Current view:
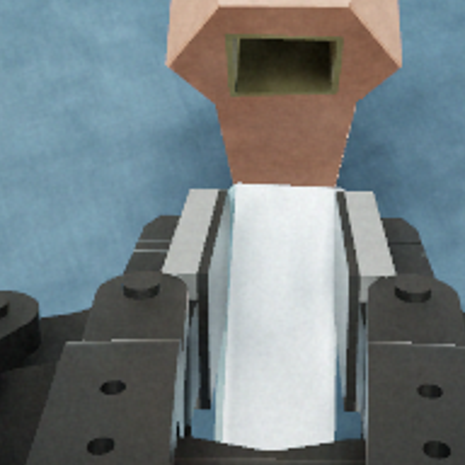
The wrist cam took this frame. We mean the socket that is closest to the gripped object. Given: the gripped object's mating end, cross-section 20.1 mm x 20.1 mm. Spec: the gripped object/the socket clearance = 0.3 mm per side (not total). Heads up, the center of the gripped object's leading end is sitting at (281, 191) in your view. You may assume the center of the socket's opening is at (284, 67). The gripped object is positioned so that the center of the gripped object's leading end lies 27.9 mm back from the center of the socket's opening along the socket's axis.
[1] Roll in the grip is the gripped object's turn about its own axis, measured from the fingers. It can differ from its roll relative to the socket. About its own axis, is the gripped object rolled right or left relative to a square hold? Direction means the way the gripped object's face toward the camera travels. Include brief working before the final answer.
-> Across its leading end, its midline runs from (229, 188) to (332, 193)
Square in the fingers, that would run from (229, 190) to (333, 191)
So it's rolled about 11° right
Answer: right
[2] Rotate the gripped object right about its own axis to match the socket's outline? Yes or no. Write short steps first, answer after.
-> Across its leading end, its midline runs from (229, 188) to (332, 193)
Matched to the socket, that would run from (229, 190) to (333, 191)
So it's rolled about 11° right
Answer: no
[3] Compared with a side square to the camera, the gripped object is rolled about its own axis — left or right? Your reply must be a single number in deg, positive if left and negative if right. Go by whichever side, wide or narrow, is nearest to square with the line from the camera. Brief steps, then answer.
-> Across its leading end, its midline runs from (229, 188) to (332, 193)
Square to the camera, that would run from (229, 190) to (333, 191)
So it's rolled about 10° right
Answer: -10
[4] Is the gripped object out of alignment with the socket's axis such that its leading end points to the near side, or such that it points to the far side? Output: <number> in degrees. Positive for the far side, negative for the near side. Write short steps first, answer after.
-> If it were straight, the gripped object would be seen about 65° from end-on
It's seen about 75° from end-on
Its rear end leans 75 - 65 = 10° to the far side, so its leading end points to the near side
Answer: -10
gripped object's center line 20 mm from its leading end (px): (280, 297)
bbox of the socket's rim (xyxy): [230, 37, 337, 94]
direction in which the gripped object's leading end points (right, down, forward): [0.00, -0.95, 0.31]
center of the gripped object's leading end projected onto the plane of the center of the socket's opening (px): (282, 67)
